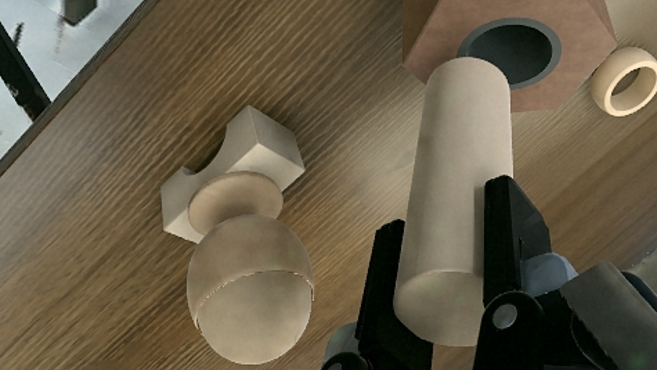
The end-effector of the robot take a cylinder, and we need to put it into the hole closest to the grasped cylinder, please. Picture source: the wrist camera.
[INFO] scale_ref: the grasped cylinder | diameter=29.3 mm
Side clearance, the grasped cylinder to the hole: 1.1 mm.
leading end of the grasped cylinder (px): (467, 91)
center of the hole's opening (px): (509, 56)
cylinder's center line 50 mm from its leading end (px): (462, 191)
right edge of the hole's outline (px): (552, 51)
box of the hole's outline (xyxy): [466, 24, 552, 84]
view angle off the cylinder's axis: 35 degrees
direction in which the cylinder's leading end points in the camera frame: [0.06, -0.60, 0.79]
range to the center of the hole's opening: 22.3 cm
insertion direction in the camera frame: [-0.03, -0.79, 0.61]
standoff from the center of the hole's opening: 15.2 mm
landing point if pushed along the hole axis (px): (465, 60)
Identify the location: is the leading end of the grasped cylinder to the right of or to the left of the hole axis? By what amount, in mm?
left, 16.0 mm
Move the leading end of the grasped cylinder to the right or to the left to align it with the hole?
right
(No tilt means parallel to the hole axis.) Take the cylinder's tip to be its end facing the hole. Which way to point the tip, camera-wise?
Toward the camera.
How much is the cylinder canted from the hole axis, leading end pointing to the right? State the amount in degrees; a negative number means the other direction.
4
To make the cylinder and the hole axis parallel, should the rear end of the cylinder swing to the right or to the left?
right
